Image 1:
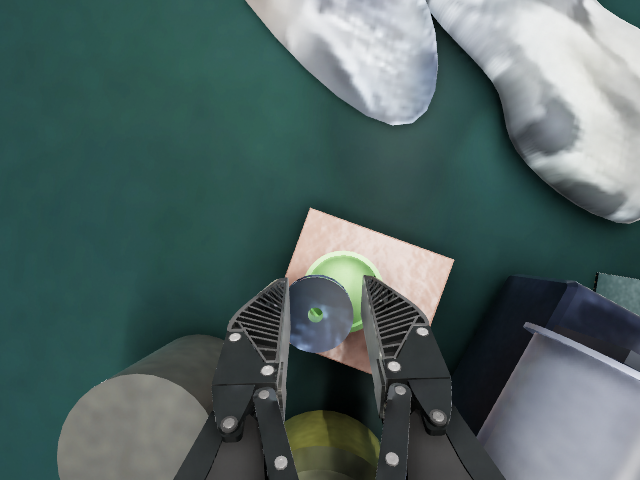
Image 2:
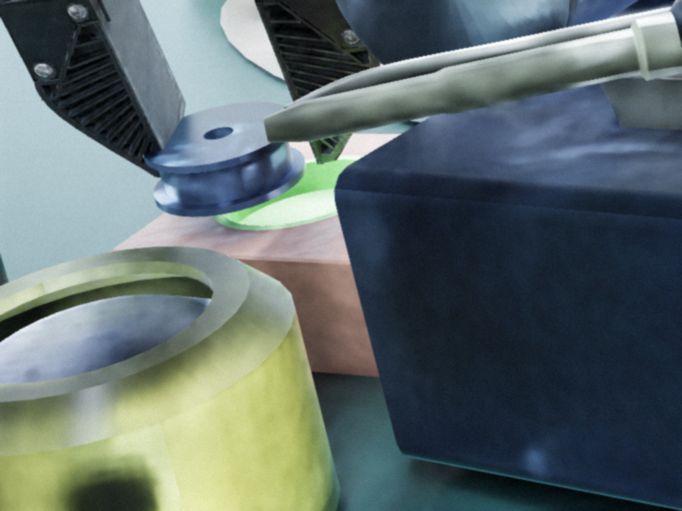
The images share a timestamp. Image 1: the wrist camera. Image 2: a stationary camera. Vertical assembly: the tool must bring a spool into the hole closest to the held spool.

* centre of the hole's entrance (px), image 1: x=342, y=291
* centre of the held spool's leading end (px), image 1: x=316, y=309
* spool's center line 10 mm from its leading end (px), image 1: x=315, y=313
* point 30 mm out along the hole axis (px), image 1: x=344, y=298
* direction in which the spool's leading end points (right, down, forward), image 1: [0.02, -0.02, 1.00]
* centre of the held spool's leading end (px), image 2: x=230, y=182
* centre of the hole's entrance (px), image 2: x=301, y=191
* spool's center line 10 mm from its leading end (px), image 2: x=221, y=148
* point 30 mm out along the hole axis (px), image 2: x=275, y=86
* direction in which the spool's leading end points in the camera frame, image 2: [0.21, 0.89, 0.41]
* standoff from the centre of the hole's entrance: 8.4 mm
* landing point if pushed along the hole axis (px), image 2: x=238, y=212
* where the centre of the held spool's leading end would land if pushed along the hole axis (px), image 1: x=316, y=307

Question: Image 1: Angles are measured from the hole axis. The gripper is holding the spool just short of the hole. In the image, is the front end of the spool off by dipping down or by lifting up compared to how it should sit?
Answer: up

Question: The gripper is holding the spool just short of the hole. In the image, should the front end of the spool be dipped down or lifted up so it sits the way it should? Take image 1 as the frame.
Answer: down

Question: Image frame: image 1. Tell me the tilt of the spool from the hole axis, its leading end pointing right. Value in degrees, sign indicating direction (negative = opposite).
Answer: -1.0

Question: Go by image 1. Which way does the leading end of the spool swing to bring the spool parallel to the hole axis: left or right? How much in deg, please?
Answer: right, 1.0°

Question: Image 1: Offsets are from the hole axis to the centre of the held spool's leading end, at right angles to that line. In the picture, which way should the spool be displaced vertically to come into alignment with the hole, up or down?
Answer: Up

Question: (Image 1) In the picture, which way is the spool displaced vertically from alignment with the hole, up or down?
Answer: Down
